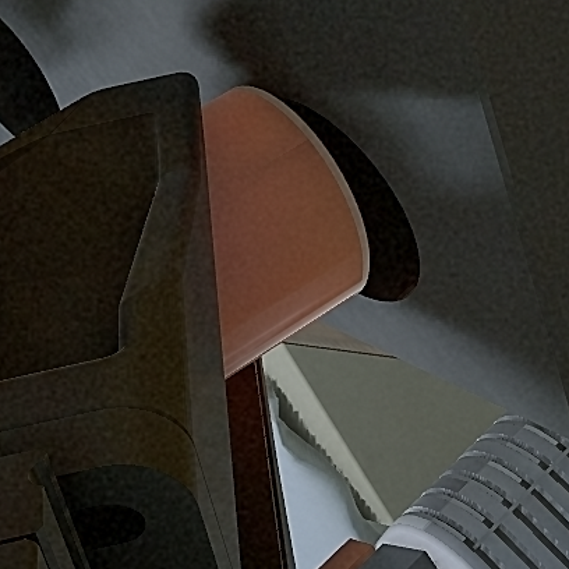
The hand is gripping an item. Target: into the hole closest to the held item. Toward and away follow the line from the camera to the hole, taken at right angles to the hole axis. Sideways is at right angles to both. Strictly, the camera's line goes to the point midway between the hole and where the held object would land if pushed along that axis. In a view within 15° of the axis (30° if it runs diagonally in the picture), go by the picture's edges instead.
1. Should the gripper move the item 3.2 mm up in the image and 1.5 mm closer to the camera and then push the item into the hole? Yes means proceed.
No. That move goes the wrong way. Tilt the item's rear end 7 deg down in the image, pivoting on its leading end. Move the item 3.2 mm down in the image and 1.5 mm closer to the camera. Then slide it straight in.
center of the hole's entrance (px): (326, 201)
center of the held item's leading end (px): (292, 192)
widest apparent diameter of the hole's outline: 250 px
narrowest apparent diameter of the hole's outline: 111 px
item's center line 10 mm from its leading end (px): (222, 235)
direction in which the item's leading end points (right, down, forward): [0.76, -0.45, 0.47]
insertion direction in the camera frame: [0.69, -0.54, 0.48]
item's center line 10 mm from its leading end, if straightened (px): (229, 243)
